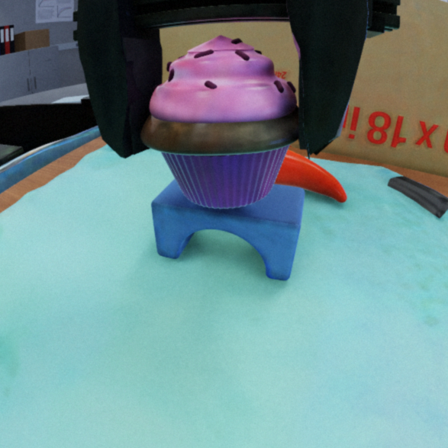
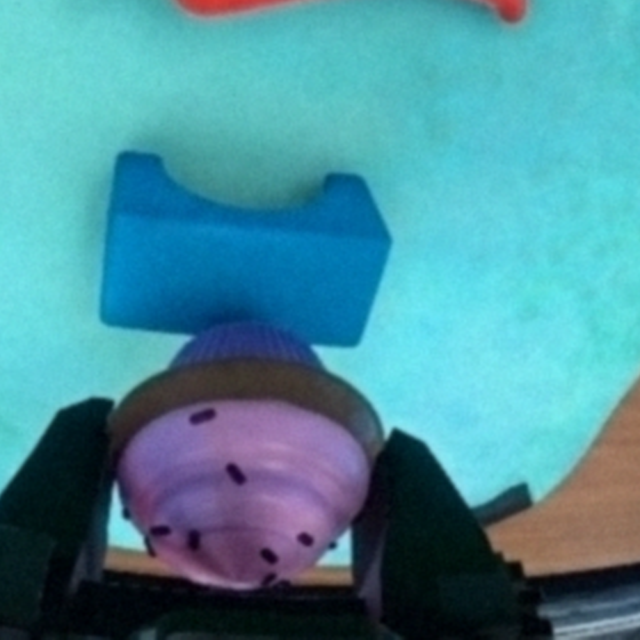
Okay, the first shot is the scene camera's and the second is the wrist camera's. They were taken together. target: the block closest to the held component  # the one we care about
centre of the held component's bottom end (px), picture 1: (227, 187)
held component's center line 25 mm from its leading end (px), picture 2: (243, 465)
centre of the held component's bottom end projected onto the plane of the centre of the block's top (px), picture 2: (243, 342)
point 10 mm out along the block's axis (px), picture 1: (232, 170)

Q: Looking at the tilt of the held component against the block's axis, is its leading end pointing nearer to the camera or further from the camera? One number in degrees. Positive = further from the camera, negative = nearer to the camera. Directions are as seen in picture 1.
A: 0
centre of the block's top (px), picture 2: (245, 290)
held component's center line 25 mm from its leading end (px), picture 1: (223, 116)
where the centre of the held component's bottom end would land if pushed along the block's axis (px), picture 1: (227, 211)
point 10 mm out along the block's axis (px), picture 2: (248, 320)
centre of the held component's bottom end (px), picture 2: (246, 373)
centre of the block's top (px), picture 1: (232, 192)

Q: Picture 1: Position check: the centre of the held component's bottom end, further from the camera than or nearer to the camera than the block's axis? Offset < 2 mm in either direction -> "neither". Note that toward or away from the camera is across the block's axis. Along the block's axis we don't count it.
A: nearer

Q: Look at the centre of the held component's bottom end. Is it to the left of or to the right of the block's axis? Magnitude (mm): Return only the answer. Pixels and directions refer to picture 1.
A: 1.8 mm left

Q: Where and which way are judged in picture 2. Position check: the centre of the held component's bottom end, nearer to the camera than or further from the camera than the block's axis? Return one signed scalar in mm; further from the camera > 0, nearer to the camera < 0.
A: 14.7

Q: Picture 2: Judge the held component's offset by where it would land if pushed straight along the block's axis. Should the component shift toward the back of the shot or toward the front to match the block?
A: Toward the front
